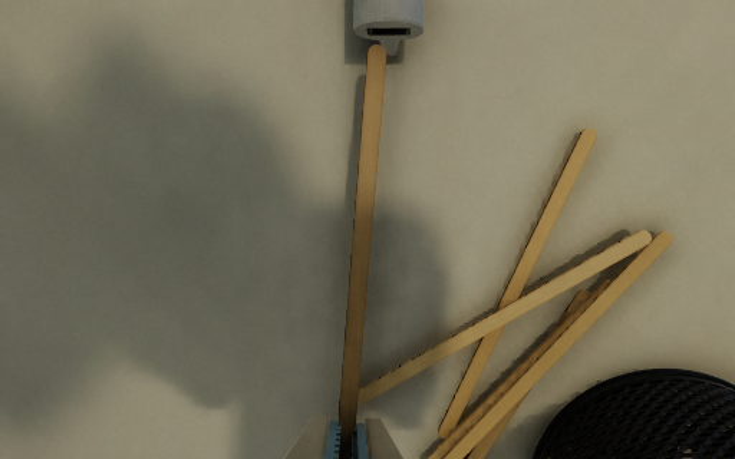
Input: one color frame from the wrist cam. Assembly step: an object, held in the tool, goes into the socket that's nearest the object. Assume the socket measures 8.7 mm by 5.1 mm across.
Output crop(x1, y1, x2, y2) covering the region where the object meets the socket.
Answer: crop(280, 0, 460, 180)
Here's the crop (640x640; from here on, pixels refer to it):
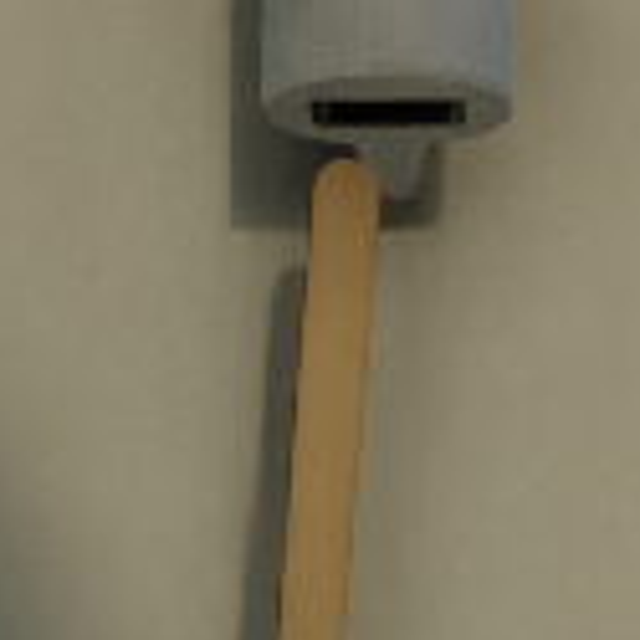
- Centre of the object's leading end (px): (348, 161)
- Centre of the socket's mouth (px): (388, 113)
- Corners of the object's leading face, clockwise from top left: (317, 153), (382, 163), (378, 169), (314, 159)
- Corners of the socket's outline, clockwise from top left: (322, 102), (453, 101), (451, 123), (326, 124)
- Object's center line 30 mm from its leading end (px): (312, 599)
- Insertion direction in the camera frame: [0.02, -0.99, -0.16]
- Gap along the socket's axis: 3.0 mm
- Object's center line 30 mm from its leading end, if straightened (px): (340, 601)
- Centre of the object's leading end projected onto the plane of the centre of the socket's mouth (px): (349, 115)

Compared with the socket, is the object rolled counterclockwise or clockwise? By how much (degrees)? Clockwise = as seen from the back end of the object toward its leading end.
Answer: Can't tell exactly from this view: somewhere between 29.0° clockwise and 6.0° counterclockwise. I'd look again from closer, or from another side.

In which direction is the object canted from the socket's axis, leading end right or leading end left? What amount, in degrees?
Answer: Right, 3.7°

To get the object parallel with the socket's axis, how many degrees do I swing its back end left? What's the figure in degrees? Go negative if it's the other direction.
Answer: -3.7
